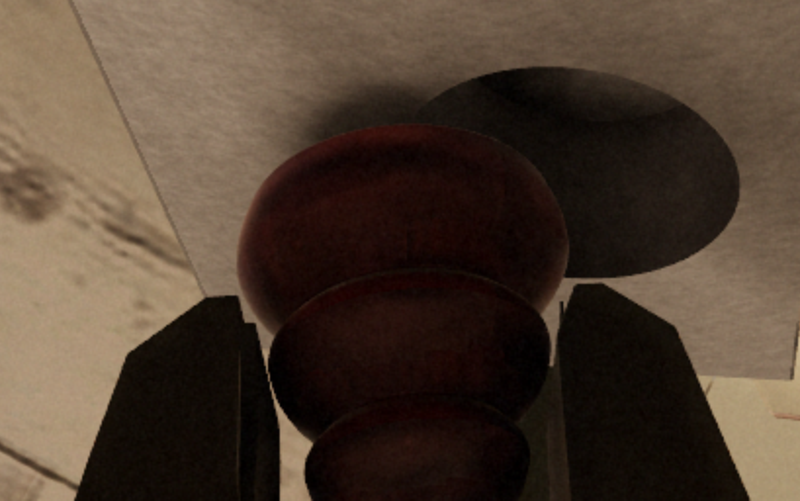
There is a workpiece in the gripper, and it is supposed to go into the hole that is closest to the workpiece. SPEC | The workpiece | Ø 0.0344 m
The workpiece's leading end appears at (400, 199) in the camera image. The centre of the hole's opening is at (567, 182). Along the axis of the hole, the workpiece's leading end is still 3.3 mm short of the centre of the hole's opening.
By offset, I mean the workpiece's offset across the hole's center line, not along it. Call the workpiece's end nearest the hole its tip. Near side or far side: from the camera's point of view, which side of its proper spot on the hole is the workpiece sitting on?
Far side
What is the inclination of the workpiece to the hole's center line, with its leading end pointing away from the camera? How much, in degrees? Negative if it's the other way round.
0
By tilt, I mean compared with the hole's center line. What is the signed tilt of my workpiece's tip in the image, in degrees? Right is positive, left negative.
-13°
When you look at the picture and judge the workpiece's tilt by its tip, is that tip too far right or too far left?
The tip is too far left.
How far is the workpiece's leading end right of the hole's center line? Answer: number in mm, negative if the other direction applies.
-17.4
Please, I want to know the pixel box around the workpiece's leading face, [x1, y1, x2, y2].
[257, 112, 539, 274]
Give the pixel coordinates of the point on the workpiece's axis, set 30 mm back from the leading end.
(417, 459)
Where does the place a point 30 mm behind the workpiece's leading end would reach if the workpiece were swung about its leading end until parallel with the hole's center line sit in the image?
(344, 454)
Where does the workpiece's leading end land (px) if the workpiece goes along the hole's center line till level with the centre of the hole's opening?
(405, 175)
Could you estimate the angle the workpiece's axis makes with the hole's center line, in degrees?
13°
